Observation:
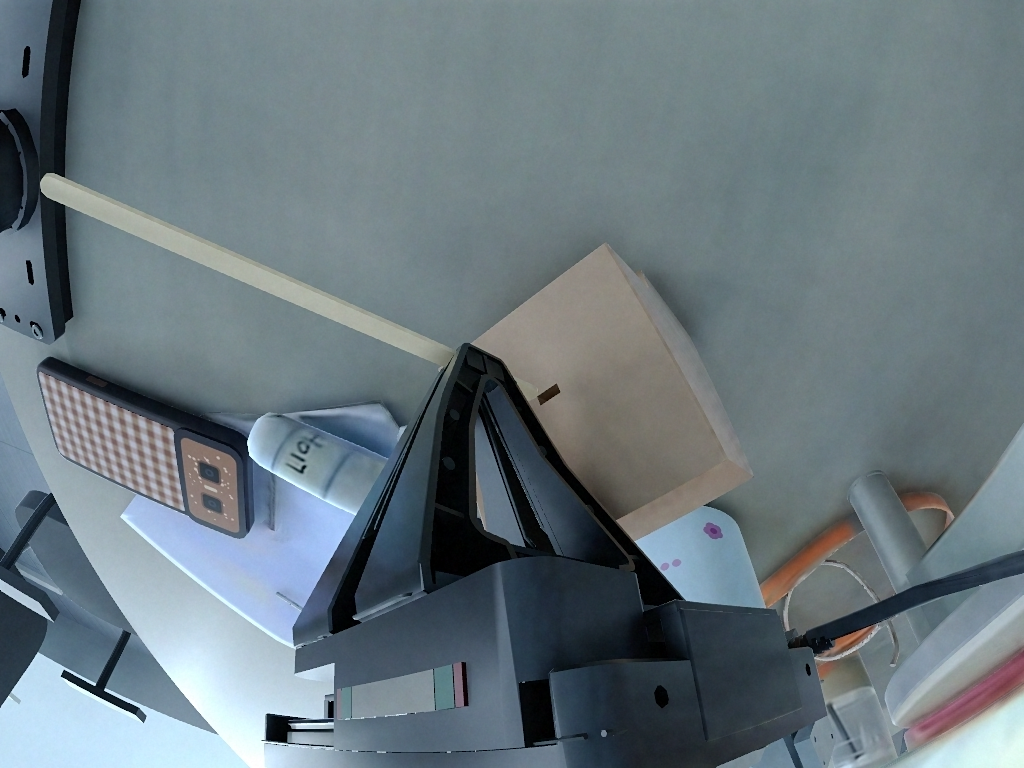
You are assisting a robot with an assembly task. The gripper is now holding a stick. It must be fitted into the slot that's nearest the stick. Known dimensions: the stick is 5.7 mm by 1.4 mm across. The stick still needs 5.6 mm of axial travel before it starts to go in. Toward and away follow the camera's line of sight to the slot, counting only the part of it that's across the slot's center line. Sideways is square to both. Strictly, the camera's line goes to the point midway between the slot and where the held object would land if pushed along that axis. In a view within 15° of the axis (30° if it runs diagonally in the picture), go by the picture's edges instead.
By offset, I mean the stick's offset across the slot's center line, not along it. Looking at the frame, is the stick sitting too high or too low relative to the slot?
Too low
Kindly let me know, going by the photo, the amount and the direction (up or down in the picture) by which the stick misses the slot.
Down, 2.0 mm
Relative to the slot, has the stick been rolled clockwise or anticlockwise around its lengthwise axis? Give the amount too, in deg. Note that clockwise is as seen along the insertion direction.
4° clockwise
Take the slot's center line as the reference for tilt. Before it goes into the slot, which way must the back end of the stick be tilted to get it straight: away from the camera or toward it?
The back end must be tilted 15° toward the camera.
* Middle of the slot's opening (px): [548, 394]
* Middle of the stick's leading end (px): [535, 395]
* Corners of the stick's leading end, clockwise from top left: [529, 398], [540, 389], [541, 393], [530, 402]
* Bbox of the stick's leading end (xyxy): [529, 389, 541, 402]
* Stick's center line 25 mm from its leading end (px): [466, 366]
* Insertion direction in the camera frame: [0.59, 0.27, 0.76]
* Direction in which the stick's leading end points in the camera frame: [0.75, 0.33, 0.57]
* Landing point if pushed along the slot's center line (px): [545, 400]
